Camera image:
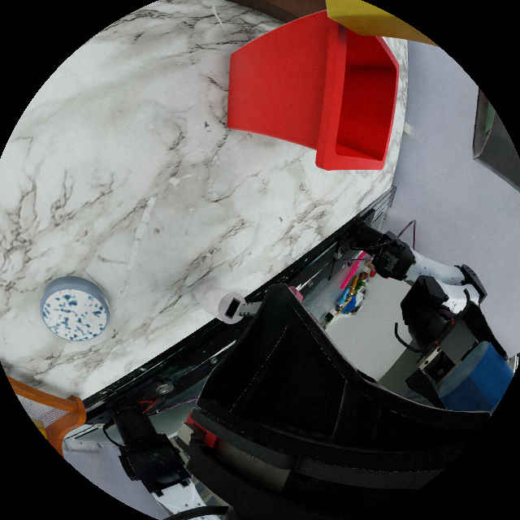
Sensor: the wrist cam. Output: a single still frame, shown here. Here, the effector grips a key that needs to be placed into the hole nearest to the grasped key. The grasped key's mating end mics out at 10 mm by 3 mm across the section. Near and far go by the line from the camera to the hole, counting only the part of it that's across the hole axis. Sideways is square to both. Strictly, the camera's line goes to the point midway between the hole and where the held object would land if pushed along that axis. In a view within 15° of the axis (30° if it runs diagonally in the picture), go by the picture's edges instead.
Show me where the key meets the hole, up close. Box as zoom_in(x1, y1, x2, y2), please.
zoom_in(180, 260, 280, 360)
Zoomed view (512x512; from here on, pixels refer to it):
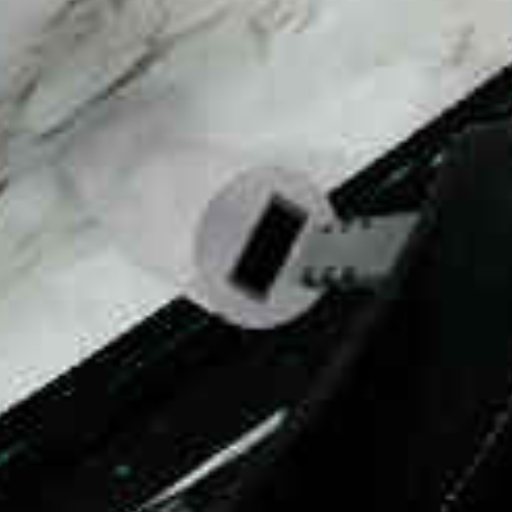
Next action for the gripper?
Tilt the key's tail end 17 deg toward the bottom of the picture and 6 deg to the near side, pivoting on its leading end. Roll it 8 deg counterclockwise, as seen from its tail end. Move the key 3.0 mm to the far side. Then slide it straight in.
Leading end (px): [300, 257]
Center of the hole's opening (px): [268, 248]
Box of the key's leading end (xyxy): [284, 228, 315, 287]
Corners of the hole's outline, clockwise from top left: [272, 200], [304, 219], [265, 295], [231, 277]
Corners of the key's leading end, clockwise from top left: [306, 228], [315, 236], [294, 287], [284, 280]
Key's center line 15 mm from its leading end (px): [373, 251]
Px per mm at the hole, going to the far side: 5.3
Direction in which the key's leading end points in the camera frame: [-0.75, 0.23, 0.62]
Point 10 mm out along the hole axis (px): [300, 260]
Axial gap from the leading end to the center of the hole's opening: 14.2 mm
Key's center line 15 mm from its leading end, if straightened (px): [357, 279]
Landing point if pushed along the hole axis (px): [254, 239]
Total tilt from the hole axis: 18 deg
